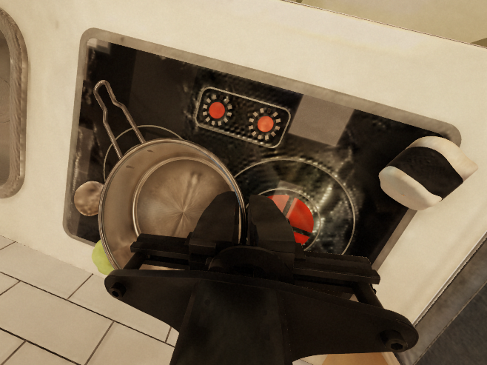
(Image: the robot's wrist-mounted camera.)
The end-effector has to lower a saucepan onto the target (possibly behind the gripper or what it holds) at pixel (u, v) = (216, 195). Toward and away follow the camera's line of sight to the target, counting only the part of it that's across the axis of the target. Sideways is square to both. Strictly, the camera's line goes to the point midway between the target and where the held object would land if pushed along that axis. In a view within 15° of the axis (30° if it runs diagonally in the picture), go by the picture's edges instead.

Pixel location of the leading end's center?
(183, 212)
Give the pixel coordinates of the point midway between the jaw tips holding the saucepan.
(244, 210)
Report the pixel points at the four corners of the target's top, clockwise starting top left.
(87, 33), (456, 135), (328, 335), (66, 232)
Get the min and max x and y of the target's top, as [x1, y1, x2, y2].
[66, 33, 456, 335]
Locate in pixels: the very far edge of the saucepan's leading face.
(156, 259)
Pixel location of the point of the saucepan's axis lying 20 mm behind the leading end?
(172, 216)
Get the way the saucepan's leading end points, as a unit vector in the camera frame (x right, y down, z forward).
[0.27, 0.02, 0.96]
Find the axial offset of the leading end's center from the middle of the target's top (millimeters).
24
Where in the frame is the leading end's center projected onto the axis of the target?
(212, 206)
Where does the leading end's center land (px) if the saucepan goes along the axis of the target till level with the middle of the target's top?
(191, 200)
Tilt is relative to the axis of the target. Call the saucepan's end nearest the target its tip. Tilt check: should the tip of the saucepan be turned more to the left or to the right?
left
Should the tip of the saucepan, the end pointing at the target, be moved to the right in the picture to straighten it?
No
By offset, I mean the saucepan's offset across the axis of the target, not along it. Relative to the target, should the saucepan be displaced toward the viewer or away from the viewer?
Toward the viewer
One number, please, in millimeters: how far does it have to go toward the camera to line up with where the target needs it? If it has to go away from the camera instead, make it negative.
+15 mm
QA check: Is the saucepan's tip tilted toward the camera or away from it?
The tip is tilted 11° away from the camera.
